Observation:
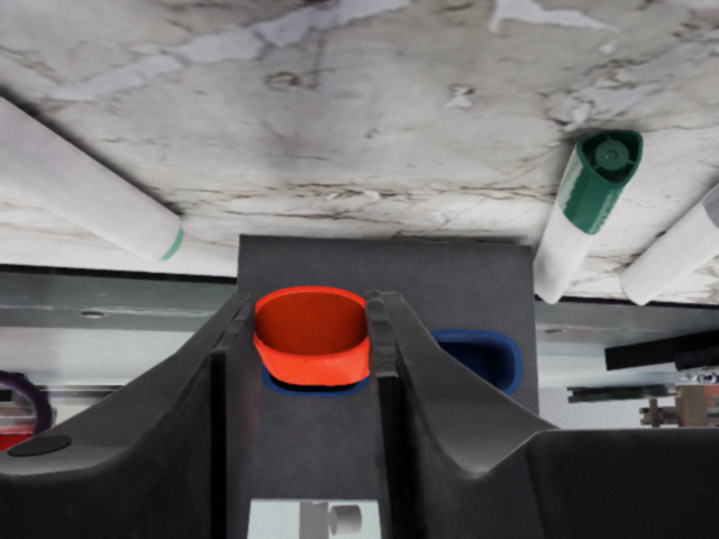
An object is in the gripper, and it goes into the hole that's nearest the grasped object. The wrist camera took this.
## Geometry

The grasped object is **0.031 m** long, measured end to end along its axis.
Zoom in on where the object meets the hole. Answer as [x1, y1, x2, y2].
[230, 280, 410, 460]
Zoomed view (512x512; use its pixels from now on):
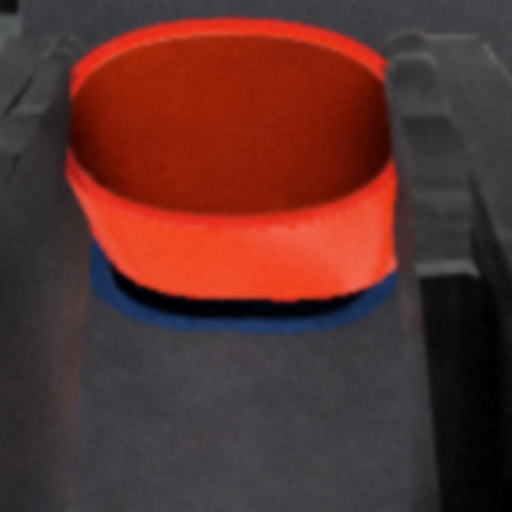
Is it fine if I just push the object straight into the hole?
No. Swing the object's rear end 5° right and 4° down in the image, pivoting on its leading end. Move the object 0.5 mm left. Then guide it straight in.
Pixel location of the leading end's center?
(256, 202)
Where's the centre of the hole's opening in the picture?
(244, 229)
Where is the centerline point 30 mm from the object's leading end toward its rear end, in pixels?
(233, 123)
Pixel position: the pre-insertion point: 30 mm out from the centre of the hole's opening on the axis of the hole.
(252, 193)
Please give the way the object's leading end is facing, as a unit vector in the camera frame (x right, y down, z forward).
[0.00, 0.30, 0.96]
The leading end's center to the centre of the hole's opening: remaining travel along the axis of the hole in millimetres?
Can't tell exactly when looking along the axis: roughly 7 to 27 mm. A side view would settle it.
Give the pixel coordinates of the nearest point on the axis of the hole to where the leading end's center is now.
(250, 200)
